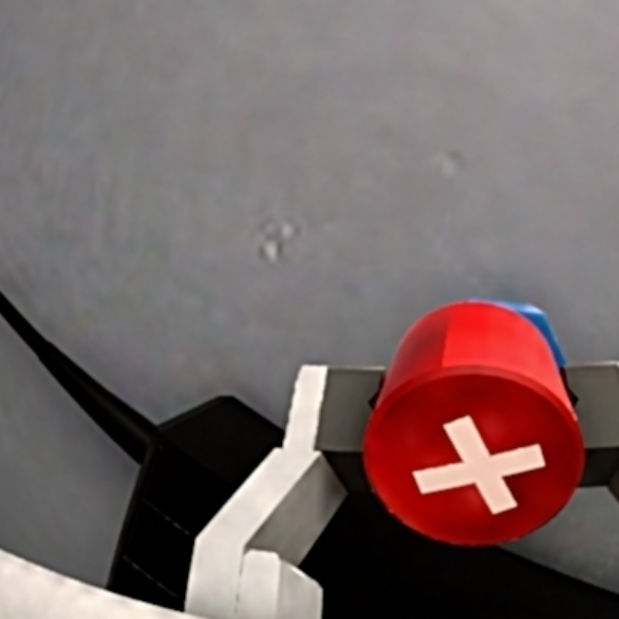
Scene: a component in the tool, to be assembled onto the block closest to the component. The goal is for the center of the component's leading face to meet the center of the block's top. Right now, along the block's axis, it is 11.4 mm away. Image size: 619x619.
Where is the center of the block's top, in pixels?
(498, 376)
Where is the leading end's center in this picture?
(474, 378)
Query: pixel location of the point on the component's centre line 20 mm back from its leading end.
(473, 430)
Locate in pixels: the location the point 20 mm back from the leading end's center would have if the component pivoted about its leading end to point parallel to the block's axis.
(472, 404)
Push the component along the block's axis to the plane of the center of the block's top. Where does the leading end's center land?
(474, 367)
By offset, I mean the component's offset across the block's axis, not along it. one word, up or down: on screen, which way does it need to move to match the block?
down
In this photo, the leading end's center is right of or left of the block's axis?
left
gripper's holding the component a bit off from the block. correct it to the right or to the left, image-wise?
to the right
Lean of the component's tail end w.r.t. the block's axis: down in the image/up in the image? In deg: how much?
13 degrees down
